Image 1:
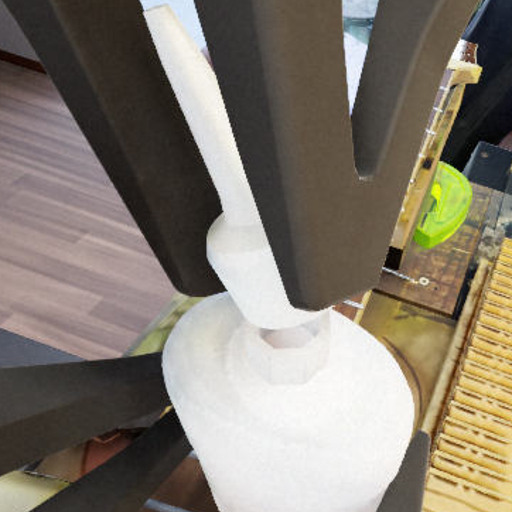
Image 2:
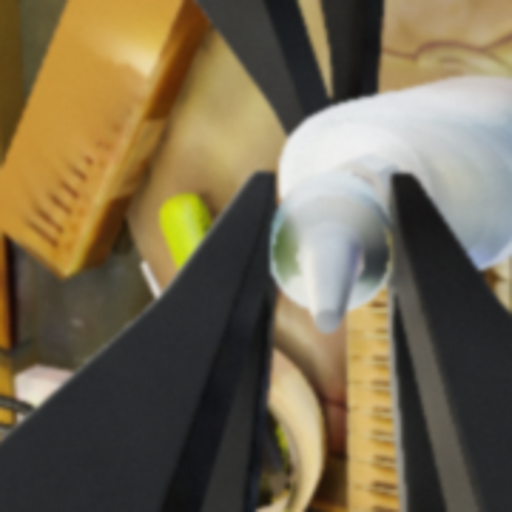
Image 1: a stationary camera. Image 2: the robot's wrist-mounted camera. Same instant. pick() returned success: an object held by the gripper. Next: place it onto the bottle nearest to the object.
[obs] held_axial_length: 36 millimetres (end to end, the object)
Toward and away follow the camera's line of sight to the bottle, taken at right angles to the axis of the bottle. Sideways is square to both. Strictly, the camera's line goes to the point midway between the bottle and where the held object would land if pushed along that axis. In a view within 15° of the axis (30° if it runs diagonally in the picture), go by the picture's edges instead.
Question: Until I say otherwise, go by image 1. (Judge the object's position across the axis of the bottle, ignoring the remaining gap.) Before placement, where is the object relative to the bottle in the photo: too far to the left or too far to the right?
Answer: It's too far to the right.

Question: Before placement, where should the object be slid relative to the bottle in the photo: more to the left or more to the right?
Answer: It should be slid more to the left.

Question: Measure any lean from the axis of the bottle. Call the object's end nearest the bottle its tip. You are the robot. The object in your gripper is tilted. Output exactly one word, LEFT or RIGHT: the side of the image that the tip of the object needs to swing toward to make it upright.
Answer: LEFT

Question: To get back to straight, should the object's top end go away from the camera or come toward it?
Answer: Toward

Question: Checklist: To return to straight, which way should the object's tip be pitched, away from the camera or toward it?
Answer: The tip should be pitched 13° away from the camera.

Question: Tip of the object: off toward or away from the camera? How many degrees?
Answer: Toward, 13°

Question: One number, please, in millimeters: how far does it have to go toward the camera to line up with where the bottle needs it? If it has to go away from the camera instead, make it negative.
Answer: +2 mm
